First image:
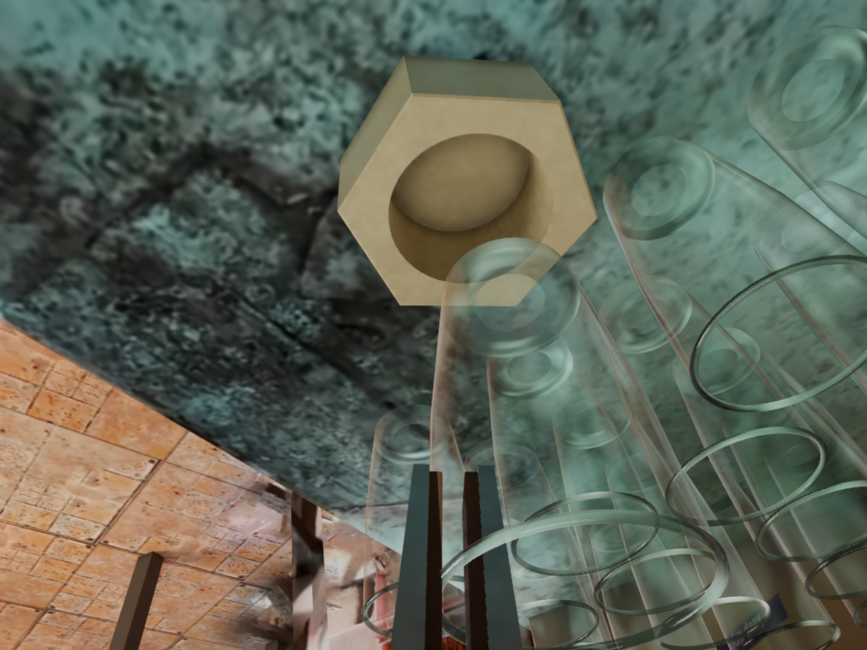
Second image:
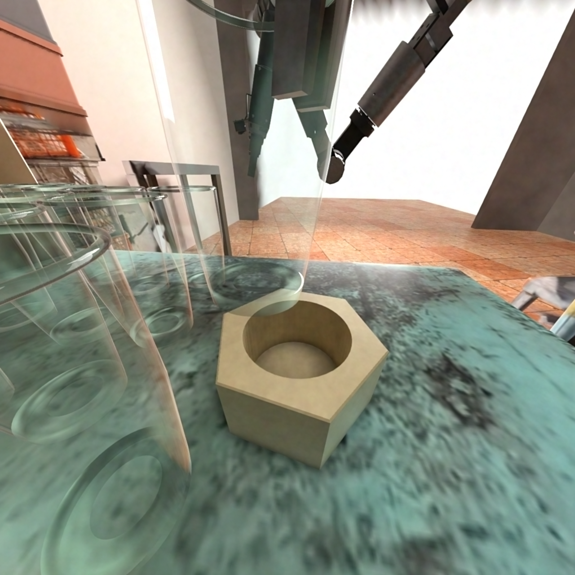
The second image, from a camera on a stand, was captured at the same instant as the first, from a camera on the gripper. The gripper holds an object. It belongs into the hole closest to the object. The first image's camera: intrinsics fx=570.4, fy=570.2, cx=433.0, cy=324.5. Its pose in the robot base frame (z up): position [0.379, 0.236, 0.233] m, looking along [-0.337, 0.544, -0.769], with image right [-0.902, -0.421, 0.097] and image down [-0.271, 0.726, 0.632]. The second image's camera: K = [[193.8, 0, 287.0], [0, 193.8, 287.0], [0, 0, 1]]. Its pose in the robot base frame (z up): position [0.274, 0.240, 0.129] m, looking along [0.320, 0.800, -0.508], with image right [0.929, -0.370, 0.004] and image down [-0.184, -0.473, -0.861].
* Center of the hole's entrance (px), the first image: (471, 215)
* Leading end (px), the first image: (507, 293)
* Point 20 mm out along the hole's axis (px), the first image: (480, 244)
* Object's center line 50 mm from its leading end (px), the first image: (532, 398)
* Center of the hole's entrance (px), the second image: (296, 330)
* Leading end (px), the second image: (257, 291)
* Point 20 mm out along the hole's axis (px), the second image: (297, 300)
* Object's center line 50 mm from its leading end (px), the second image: (253, 182)
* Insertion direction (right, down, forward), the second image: [0.00, 0.86, 0.51]
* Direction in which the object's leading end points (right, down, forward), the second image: [-0.04, 0.88, 0.47]
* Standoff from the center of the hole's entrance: 21.9 mm
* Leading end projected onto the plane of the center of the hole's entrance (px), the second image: (260, 323)
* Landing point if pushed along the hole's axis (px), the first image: (495, 259)
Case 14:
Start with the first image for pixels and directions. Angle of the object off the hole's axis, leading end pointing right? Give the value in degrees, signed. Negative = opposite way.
3.0
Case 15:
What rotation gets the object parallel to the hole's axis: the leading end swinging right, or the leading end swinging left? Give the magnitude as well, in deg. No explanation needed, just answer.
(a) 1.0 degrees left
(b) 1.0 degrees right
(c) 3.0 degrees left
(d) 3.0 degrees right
c
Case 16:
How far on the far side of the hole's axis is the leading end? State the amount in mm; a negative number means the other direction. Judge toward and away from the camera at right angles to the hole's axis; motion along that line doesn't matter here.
21.3
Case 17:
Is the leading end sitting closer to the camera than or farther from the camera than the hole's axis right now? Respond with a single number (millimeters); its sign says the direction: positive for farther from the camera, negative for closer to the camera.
21.3
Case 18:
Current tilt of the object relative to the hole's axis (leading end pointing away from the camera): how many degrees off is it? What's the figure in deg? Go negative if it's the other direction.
1.0
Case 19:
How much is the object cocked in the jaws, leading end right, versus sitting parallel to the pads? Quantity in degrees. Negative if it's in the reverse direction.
-3.4
